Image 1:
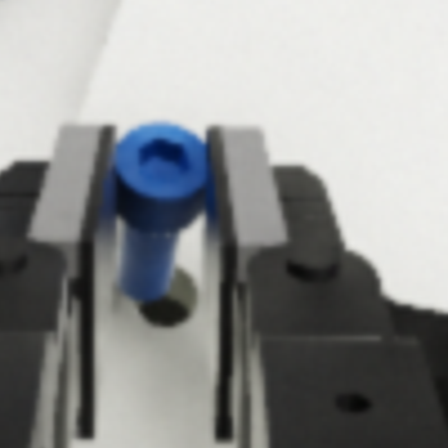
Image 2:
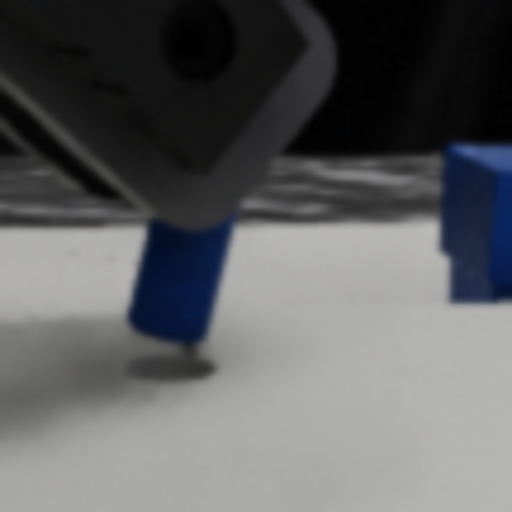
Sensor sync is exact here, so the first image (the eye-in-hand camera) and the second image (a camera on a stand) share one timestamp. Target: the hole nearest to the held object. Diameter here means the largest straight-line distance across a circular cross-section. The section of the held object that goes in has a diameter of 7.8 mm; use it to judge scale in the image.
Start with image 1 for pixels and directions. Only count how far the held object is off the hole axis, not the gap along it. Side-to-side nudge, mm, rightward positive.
3.4 mm
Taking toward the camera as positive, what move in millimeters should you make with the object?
1.0 mm
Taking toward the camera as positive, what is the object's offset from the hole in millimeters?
-1.0 mm
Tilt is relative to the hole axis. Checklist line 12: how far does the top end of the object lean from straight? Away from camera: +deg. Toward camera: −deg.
12.4°
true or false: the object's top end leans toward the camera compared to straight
false
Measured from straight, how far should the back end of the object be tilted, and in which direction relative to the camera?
12.4°, toward the camera
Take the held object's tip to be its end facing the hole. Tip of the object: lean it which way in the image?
Right
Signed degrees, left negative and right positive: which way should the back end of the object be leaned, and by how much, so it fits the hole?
-2.8°
